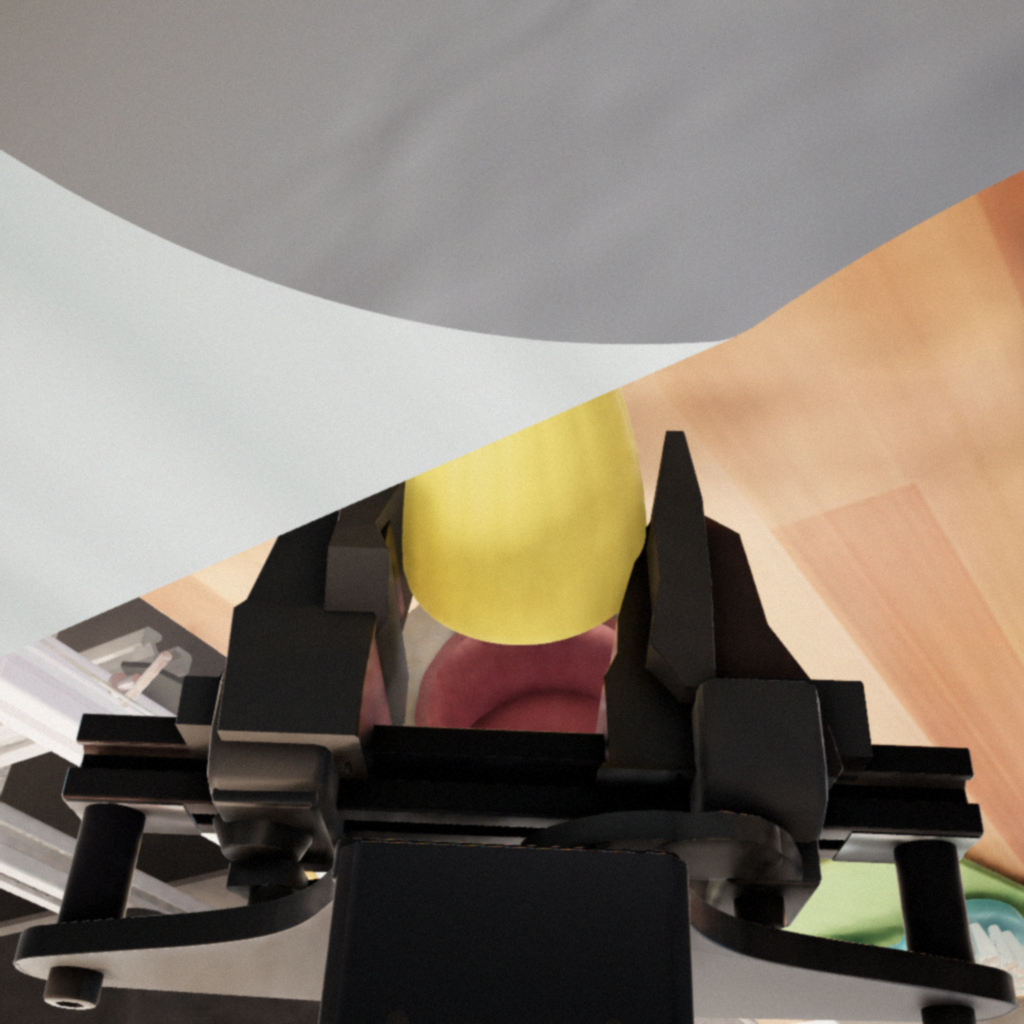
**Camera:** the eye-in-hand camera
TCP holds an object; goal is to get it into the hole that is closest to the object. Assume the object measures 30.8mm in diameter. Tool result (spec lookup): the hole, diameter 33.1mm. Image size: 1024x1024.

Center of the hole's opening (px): (542, 705)
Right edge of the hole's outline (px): (657, 694)
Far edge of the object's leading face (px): (518, 492)
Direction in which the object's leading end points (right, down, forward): [0.06, 0.76, 0.65]
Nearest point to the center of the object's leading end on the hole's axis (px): (531, 590)
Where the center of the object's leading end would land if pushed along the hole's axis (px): (537, 683)
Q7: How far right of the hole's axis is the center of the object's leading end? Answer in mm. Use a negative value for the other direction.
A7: -0.3
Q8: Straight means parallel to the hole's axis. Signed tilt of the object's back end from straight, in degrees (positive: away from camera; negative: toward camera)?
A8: +10°
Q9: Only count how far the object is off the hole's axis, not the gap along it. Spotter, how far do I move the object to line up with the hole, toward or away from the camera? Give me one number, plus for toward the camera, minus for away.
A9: +3.8 mm
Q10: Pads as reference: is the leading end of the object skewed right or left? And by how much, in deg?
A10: 4° right
